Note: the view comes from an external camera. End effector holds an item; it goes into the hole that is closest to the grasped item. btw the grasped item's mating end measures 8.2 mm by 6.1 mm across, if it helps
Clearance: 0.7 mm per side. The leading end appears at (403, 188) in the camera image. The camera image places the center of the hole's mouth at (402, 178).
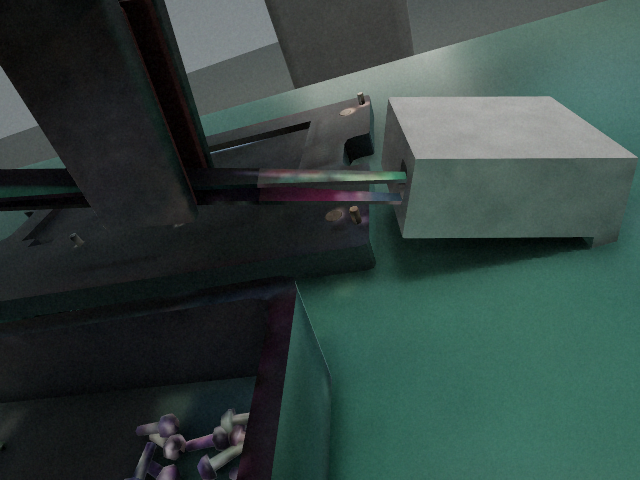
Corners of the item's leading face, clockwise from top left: (405, 171), (407, 179), (401, 204), (399, 196)
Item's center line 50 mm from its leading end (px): (209, 186)
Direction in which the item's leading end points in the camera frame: [1.00, 0.00, 0.03]
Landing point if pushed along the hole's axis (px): (407, 188)
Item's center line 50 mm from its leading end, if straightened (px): (210, 189)
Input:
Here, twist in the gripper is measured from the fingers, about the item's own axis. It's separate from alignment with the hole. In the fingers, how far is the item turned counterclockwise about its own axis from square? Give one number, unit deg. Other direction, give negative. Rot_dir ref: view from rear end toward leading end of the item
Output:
-6.3
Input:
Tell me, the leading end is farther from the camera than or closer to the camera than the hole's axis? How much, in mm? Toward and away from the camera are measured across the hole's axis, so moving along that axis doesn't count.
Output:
Closer, 6.1 mm
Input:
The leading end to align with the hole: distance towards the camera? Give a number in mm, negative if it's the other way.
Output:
-6.1
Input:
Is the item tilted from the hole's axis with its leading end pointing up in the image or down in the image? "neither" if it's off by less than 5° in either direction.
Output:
neither
